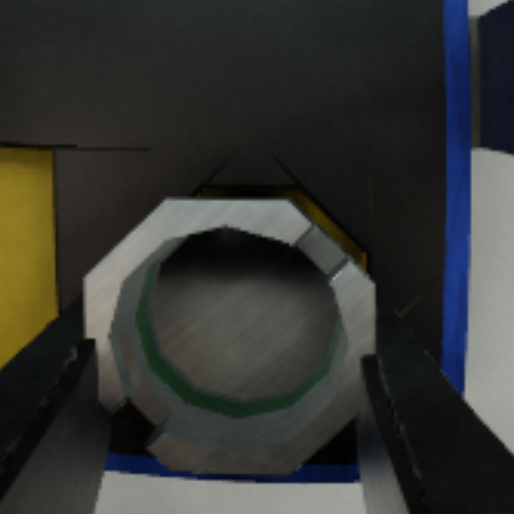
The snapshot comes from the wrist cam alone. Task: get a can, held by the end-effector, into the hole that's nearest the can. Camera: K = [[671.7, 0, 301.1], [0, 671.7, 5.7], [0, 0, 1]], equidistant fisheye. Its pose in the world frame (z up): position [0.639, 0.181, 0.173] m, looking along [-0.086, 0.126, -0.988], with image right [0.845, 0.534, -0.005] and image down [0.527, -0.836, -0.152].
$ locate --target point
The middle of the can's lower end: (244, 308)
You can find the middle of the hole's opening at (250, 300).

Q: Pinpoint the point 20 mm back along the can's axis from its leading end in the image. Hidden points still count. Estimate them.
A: (233, 329)
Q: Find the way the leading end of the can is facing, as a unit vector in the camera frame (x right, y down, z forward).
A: [0.00, 0.27, 0.96]
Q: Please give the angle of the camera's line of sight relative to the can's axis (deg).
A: 11°
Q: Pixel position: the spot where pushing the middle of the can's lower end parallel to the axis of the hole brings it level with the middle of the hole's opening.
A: (247, 299)
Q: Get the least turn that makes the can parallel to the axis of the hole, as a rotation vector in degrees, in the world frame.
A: [6, 4, 0]
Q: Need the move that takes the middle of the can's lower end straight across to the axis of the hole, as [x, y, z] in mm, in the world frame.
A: [0.7, 0.2, 0.0]
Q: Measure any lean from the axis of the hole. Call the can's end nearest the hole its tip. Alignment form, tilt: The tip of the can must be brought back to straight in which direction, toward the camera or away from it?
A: The tip must be brought back 7° toward the camera.
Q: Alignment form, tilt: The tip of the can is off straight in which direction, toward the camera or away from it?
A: The tip is off straight by 7° away from the camera.
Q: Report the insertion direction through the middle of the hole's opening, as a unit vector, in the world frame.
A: [0.00, 0.00, -1.00]
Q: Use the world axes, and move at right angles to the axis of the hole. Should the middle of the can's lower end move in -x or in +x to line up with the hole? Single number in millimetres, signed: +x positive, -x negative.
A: 0.7
